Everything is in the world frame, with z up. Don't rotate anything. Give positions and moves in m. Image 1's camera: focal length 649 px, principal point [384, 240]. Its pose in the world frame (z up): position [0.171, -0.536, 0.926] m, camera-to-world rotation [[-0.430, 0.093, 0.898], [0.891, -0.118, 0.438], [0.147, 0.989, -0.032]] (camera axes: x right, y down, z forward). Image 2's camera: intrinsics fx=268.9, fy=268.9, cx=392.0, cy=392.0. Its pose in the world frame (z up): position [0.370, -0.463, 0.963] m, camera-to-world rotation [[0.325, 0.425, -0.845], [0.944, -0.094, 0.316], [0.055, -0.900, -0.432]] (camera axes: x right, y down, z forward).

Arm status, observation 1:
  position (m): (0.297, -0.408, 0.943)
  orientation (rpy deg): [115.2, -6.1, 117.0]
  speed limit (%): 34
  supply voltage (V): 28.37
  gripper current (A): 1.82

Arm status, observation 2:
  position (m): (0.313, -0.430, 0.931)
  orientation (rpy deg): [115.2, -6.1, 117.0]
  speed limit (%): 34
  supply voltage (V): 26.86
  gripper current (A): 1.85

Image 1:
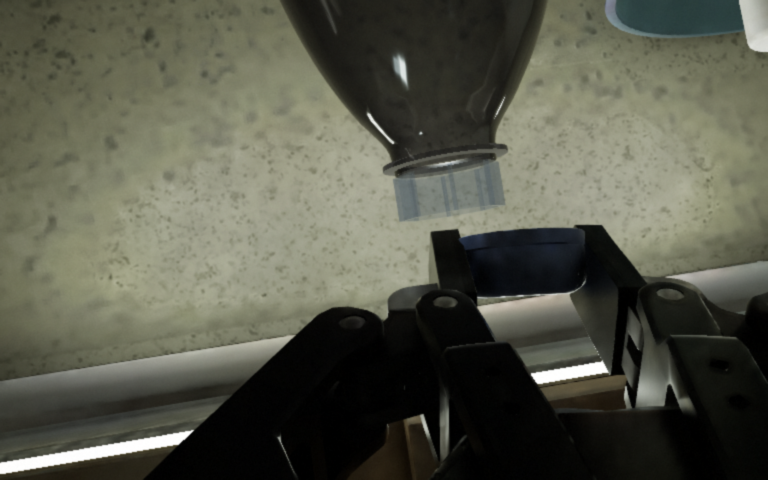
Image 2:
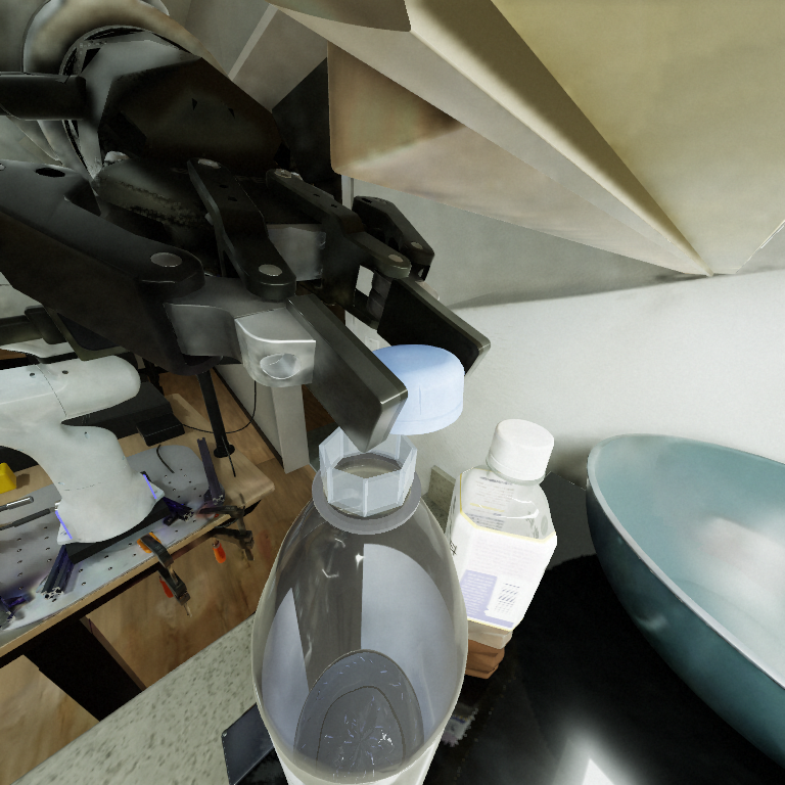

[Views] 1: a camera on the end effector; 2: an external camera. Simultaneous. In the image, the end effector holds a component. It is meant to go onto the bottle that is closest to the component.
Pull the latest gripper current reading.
1.85 A
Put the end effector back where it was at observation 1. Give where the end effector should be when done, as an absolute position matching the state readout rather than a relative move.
(0.297, -0.408, 0.943)
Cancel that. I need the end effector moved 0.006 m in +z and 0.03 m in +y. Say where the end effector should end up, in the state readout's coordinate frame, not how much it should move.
(0.313, -0.400, 0.937)
